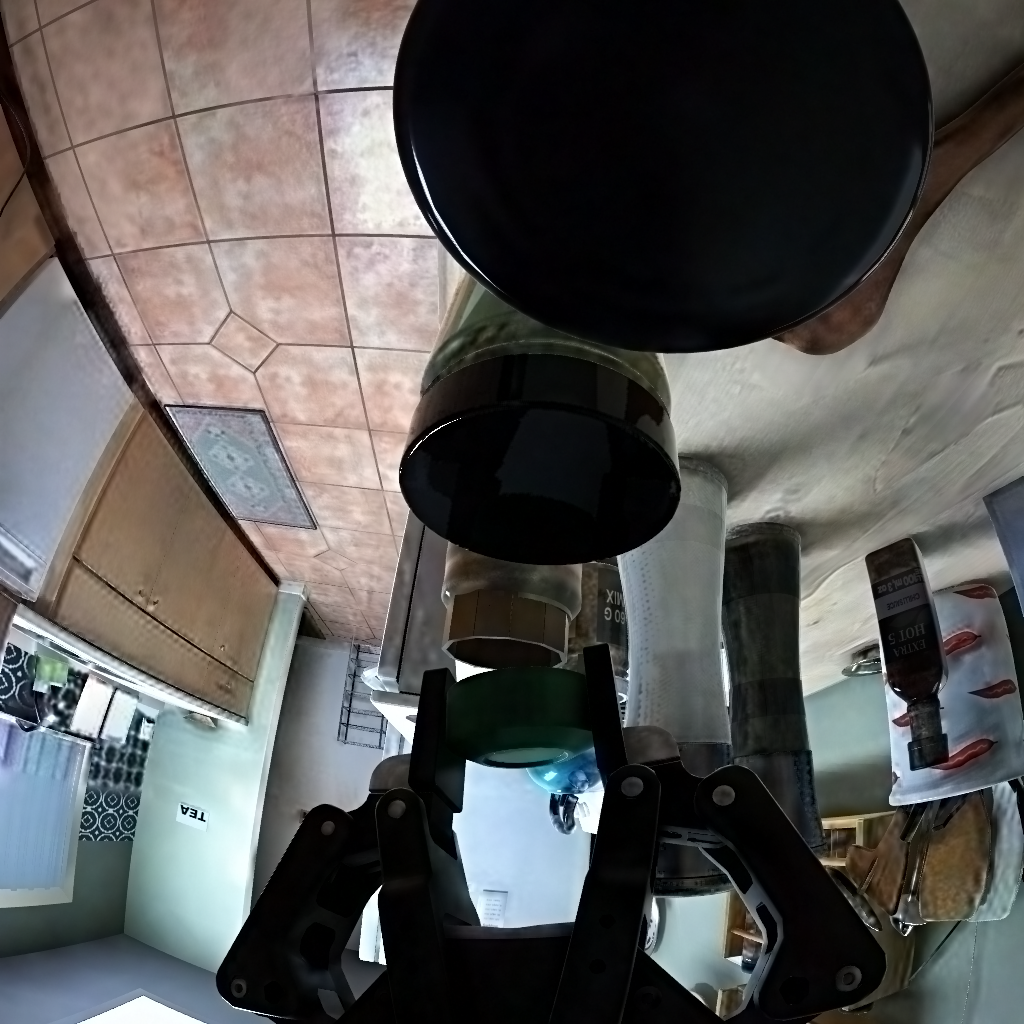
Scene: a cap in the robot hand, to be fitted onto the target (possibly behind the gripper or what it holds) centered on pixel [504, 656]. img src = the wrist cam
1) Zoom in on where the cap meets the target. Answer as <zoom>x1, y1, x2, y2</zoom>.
<zoom>410, 560, 710, 860</zoom>
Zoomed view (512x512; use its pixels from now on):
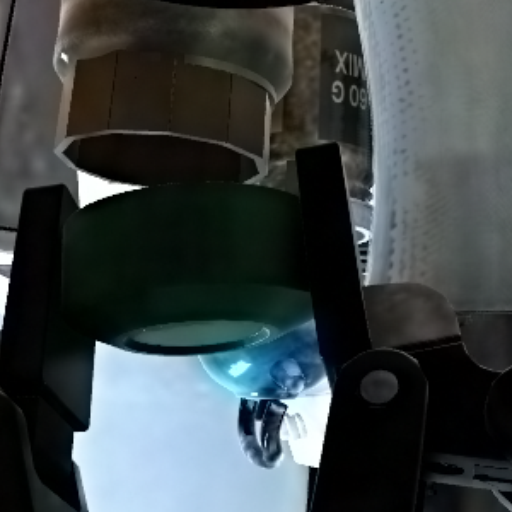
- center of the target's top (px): [160, 164]
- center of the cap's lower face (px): [189, 229]
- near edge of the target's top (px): [161, 131]
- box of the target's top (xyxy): [56, 130, 267, 191]
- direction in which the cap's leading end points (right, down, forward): [-0.05, -0.77, 0.64]
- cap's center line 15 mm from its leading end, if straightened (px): [181, 320]
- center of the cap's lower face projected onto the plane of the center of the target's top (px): [194, 169]
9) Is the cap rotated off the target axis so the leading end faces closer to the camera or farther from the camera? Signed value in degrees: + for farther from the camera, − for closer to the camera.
8
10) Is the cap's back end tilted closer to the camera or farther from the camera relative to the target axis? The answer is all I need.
closer
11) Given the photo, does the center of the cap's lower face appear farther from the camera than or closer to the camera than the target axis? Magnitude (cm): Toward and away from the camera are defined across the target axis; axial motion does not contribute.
farther, 0.13 cm
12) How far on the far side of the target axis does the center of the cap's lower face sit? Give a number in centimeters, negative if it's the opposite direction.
0.13
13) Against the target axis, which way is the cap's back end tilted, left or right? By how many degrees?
right, 8°
